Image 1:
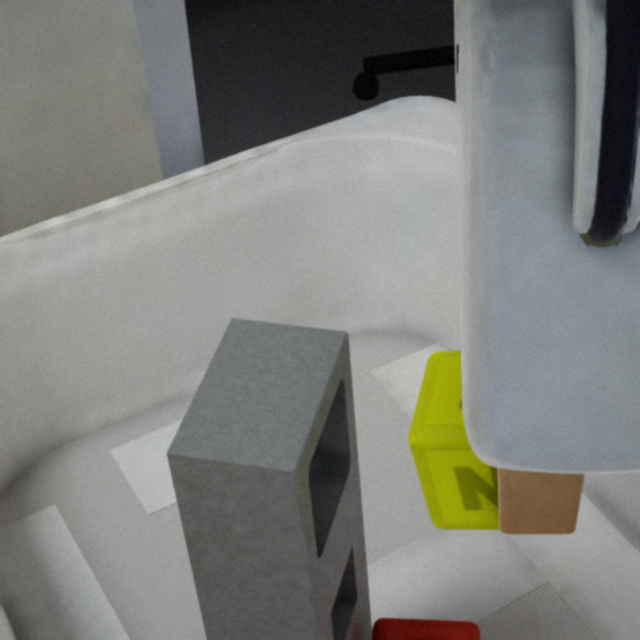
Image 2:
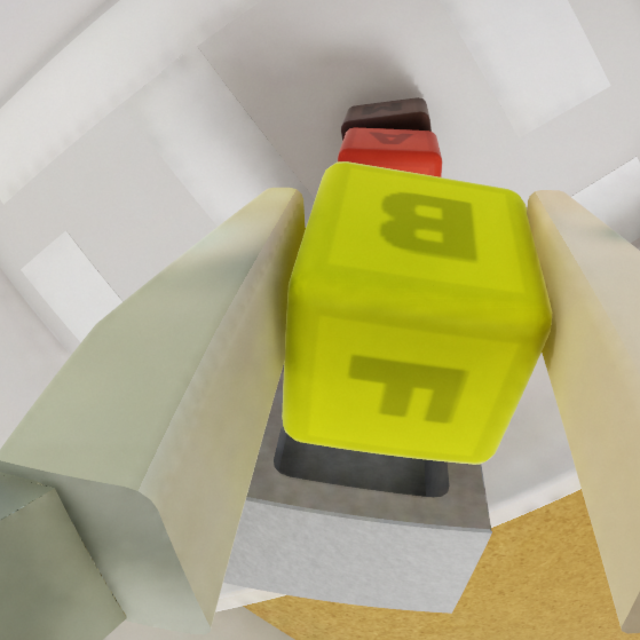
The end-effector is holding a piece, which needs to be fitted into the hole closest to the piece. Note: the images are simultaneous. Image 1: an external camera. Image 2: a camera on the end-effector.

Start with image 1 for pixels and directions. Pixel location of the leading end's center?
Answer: (428, 439)

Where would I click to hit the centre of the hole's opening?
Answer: (330, 468)

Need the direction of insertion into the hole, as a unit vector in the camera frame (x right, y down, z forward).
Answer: [-0.96, -0.11, 0.24]

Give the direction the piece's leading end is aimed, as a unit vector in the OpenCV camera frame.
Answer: [-0.94, 0.05, 0.33]

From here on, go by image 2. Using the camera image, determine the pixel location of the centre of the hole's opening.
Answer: (365, 428)

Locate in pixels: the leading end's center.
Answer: (392, 383)

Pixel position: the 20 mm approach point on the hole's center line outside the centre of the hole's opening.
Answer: (380, 359)

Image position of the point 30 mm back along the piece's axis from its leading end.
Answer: (422, 248)

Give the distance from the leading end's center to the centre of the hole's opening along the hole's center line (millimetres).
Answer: 28 mm

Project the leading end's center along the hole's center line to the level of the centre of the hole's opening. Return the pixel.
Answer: (367, 485)

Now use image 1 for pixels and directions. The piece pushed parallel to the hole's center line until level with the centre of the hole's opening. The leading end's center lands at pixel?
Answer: (325, 425)

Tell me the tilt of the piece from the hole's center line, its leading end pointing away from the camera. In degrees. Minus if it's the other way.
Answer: 7

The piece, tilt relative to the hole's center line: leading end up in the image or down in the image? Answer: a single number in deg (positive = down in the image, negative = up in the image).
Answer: 8

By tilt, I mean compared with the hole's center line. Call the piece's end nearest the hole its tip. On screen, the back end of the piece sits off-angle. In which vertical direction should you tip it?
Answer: Down

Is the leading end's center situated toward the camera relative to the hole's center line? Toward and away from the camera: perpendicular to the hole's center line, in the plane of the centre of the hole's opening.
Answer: Yes

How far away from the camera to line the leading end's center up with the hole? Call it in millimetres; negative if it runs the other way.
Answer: 14

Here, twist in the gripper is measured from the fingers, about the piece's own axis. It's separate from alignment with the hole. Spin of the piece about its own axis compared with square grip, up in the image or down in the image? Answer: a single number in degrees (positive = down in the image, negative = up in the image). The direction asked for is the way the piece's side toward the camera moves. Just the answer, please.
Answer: -1
